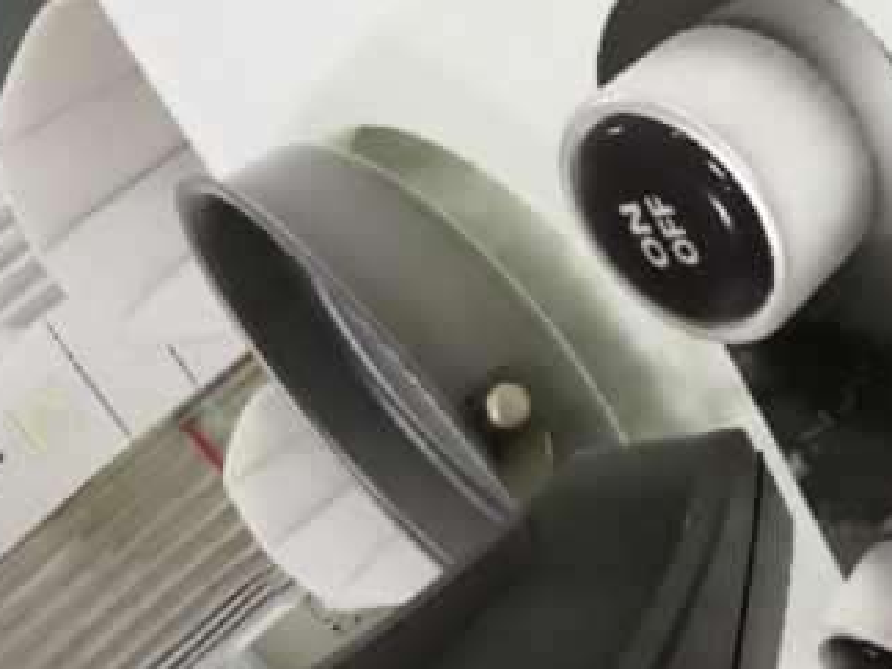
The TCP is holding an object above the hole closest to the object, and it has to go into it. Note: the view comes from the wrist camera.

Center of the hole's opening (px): [500, 388]
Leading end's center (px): [454, 365]
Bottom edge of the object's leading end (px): [618, 549]
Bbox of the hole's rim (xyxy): [315, 125, 746, 599]
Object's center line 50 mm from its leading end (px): [314, 485]
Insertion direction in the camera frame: [0.69, -0.60, 0.39]
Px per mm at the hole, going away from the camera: 1.3
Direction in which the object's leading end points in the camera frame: [0.69, -0.61, 0.38]
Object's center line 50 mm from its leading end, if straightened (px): [313, 484]
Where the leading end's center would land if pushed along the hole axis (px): [460, 359]

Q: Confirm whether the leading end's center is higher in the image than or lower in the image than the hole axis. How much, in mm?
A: Higher, 12.8 mm

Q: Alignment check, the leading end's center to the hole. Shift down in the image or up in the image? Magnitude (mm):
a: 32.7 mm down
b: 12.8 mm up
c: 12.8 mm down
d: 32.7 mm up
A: c

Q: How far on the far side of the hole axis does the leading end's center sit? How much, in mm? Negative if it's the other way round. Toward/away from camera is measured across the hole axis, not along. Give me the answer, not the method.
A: 9.7

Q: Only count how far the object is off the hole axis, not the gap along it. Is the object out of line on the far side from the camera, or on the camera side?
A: On the far side from the camera, 9.7 mm.

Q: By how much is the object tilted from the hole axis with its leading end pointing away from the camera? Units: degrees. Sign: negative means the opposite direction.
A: -0.6
